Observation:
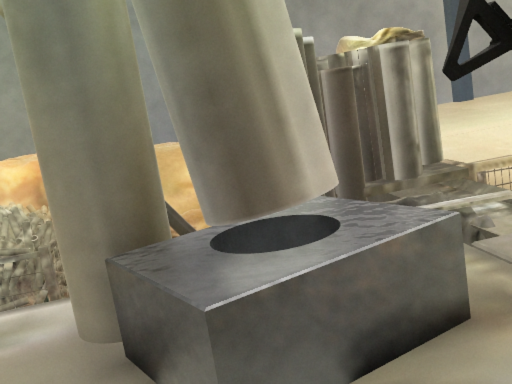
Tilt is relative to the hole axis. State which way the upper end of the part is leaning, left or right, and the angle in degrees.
Left, 8 degrees

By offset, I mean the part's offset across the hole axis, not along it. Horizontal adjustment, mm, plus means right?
-0.7 mm

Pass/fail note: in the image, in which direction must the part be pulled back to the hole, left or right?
Left

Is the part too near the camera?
Yes

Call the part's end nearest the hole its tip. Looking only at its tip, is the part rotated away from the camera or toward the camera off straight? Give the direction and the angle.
Toward the camera, 3°
